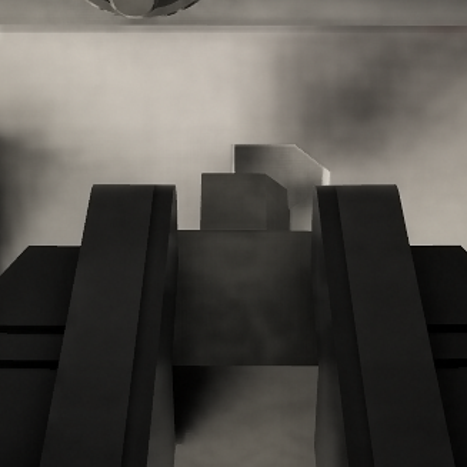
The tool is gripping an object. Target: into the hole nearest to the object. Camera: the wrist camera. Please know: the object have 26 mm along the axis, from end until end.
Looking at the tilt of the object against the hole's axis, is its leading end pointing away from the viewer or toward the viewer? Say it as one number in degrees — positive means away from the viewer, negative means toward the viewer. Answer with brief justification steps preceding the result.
If it were straight, the object would be seen about 43° from end-on
It's seen about 44° from end-on
Its rear end leans 44 - 43 = 1° away from the viewer, so its leading end points toward the viewer
Answer: -1

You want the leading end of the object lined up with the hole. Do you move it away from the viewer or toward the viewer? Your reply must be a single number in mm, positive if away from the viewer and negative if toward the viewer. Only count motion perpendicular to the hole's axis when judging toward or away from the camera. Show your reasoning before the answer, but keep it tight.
Leading end at (243, 236), hole at (280, 213)
Gap along the axis ≈ 11.3 mm
Pushed straight in, it lands at (244, 162)
Its miss has a component of 50.8 px toward the viewer
Scale that way ≈ 7.14 px/mm
Offset = 50.8 / 7.14 = 7.1 mm
Answer: 7.1
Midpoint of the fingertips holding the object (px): (244, 326)
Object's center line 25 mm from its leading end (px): (244, 441)
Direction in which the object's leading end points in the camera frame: [-0.02, -0.62, 0.79]
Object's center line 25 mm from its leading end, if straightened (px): (241, 439)
